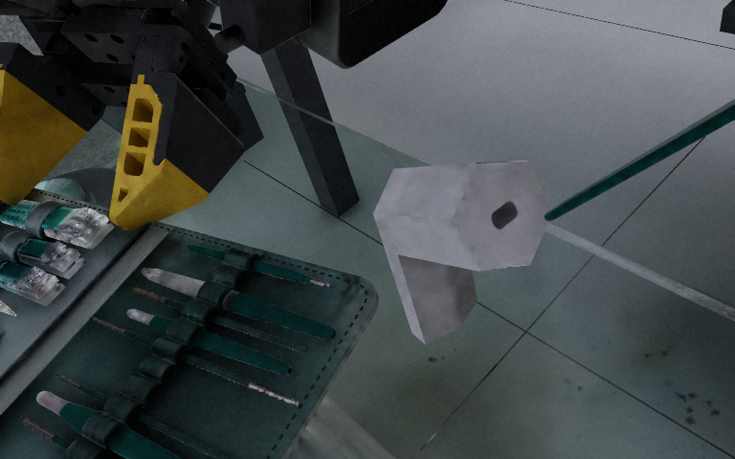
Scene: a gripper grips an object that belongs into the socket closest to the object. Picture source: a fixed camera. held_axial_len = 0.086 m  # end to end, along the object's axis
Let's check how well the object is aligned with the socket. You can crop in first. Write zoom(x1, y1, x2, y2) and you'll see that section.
zoom(440, 160, 660, 380)
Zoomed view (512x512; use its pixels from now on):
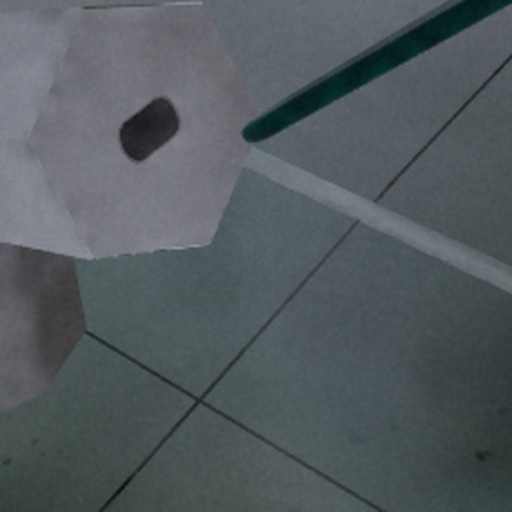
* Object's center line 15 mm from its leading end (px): (367, 65)
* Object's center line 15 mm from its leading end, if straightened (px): (373, 141)
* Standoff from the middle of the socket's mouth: 15 mm
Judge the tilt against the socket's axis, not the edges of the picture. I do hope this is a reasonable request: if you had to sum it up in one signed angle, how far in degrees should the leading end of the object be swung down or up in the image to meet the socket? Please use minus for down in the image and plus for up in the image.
+24°
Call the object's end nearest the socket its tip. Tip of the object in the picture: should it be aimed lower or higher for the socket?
higher
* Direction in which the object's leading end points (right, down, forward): [-0.39, 0.35, 0.85]
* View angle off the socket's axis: 36°
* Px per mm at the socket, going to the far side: 8.5
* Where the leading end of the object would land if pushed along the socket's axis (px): (150, 128)
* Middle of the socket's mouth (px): (149, 129)
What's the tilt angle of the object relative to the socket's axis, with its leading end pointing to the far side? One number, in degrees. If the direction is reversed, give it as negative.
0
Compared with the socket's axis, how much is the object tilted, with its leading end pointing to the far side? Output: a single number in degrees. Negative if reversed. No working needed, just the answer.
0
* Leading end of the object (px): (249, 134)
